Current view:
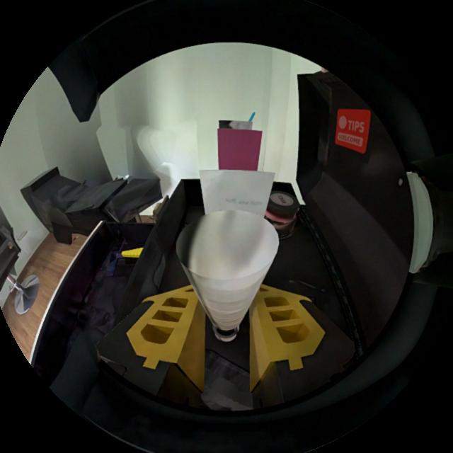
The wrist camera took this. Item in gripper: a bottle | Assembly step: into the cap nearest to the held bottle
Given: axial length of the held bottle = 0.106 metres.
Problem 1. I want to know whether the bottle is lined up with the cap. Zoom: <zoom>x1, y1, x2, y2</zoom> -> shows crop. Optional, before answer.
<zoom>170, 260, 270, 360</zoom>
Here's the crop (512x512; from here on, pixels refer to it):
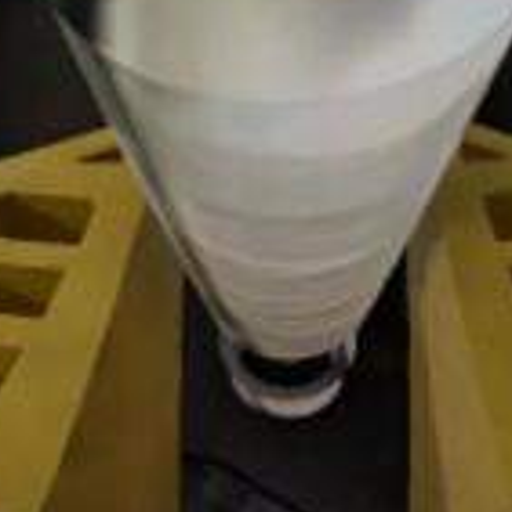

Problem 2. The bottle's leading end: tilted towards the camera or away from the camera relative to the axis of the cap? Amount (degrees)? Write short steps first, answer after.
If it were straight, the bottle would be seen about 17° from end-on
It's seen about 13° from end-on
Its tail end leans 17 - 13 = 4° towards the camera, so its leading end points away from the camera
=> 4° away

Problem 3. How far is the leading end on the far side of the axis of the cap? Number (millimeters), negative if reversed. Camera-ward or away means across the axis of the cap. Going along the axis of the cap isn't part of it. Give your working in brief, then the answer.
Leading end at [287, 315], cap at [287, 338]
Gap along the axis ≈ 8.3 mm
Pushed straight in, it lands at [286, 328]
Its miss has a component of 9.5 px away from the camera
Scale that way ≈ 5.22 px/mm
Offset = 9.5 / 5.22 = 1.8 mm
=> 1.8

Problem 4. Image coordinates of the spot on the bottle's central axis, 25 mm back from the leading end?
[288, 276]

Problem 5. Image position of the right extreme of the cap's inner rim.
[342, 340]

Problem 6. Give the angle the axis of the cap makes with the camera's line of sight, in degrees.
16

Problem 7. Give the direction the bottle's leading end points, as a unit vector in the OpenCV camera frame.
[-0.01, 0.72, 0.69]
